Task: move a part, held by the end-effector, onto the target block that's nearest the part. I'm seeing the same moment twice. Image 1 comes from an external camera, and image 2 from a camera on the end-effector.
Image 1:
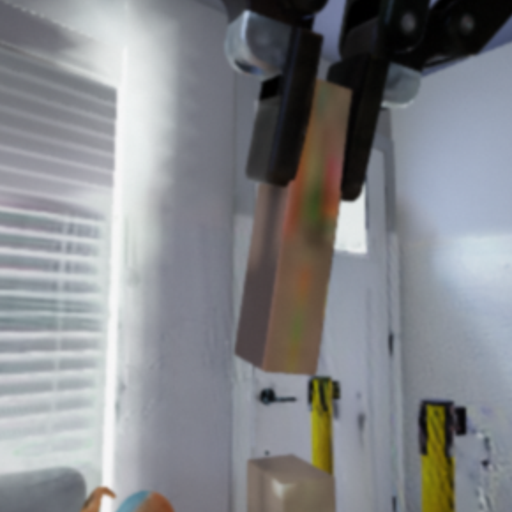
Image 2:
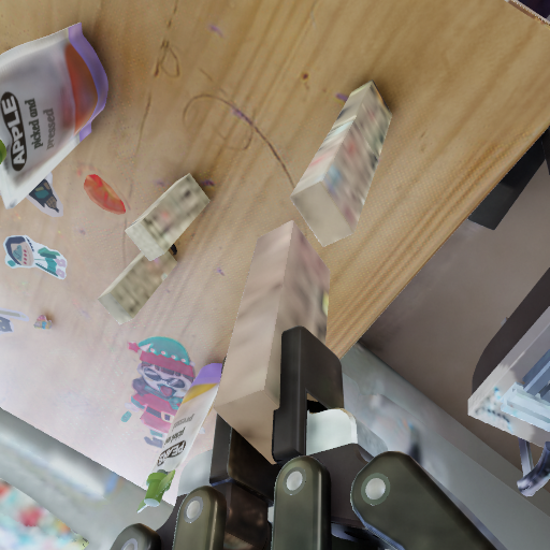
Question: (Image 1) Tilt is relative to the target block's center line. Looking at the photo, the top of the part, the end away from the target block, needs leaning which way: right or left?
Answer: left
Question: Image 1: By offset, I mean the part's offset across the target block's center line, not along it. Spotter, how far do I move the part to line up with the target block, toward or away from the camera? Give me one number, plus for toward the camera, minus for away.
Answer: -1.2 mm
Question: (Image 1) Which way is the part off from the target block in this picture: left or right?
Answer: left
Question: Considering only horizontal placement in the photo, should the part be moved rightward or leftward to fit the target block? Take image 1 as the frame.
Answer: It should be moved rightward.
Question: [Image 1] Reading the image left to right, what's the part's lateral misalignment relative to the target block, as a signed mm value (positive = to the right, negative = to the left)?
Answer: -4.2 mm
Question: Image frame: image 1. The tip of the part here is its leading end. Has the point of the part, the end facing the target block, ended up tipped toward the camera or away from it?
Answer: Away from it
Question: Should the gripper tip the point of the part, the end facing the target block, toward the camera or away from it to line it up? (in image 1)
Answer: Toward the camera
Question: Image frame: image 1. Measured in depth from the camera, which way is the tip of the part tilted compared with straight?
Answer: Away from the camera
